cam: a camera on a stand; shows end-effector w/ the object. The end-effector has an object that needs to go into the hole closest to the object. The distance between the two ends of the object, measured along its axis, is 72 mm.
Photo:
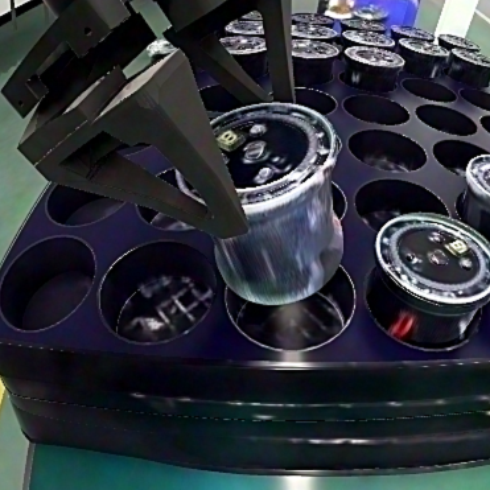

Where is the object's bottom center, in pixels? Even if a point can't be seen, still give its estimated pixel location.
(280, 250)
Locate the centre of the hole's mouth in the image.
(289, 293)
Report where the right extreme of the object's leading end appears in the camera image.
(343, 245)
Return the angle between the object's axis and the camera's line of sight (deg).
39.6
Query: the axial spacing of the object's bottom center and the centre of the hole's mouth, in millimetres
17.8
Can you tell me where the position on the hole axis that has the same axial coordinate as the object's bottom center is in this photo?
(290, 272)
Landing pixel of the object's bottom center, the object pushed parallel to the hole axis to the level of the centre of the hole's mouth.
(280, 272)
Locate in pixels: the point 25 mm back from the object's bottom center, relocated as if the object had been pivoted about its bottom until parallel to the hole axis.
(281, 216)
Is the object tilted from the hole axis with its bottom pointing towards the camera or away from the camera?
away
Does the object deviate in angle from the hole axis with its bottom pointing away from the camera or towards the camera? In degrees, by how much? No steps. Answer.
6.7° away
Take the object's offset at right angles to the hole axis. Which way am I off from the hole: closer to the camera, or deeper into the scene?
Deeper into the scene.
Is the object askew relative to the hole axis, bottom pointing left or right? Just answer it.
right
